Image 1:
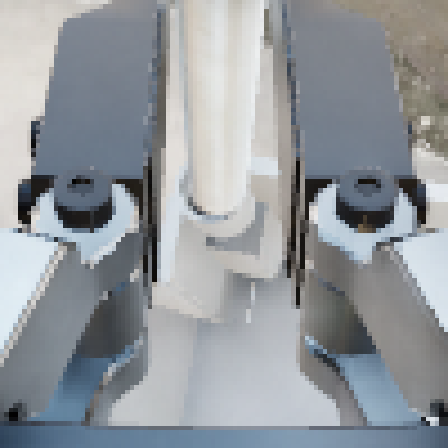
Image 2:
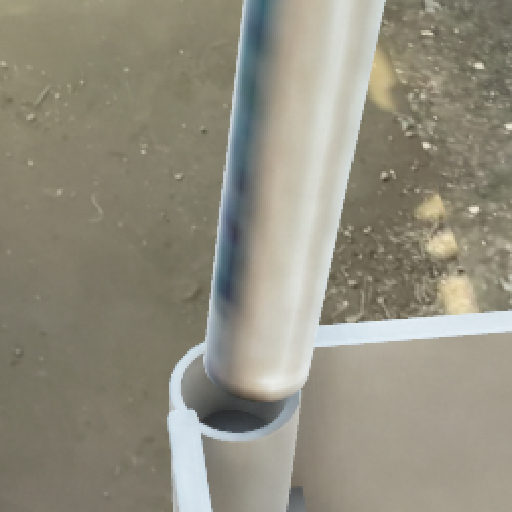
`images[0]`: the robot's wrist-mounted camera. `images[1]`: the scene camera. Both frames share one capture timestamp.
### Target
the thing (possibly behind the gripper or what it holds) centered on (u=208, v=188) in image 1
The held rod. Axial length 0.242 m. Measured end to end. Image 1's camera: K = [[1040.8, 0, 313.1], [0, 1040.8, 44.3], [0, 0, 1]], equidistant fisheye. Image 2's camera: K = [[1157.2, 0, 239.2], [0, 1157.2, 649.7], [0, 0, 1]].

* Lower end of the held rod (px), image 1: [217, 187]
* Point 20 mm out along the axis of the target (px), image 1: [197, 173]
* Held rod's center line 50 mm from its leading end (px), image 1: [218, 114]
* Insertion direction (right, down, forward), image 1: [0.03, 0.30, 0.95]
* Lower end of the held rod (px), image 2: [255, 367]
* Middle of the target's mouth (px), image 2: [235, 387]
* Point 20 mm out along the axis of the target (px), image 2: [240, 281]
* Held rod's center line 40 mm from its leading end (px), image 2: [301, 77]
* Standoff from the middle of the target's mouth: 0.4 cm
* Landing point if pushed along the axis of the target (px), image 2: [254, 386]
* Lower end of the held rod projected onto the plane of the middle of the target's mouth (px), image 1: [219, 190]
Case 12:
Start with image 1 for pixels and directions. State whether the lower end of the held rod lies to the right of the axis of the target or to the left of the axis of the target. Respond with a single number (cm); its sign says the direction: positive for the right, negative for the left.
0.3
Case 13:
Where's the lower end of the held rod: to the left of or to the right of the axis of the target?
Right
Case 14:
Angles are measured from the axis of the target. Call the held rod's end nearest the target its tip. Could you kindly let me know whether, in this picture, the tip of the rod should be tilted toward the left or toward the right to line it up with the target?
The tip should be tilted toward the right.
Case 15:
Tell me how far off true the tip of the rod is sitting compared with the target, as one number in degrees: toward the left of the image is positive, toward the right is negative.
7.0°
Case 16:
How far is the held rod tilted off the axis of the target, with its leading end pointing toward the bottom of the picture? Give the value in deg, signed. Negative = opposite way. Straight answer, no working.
7.7
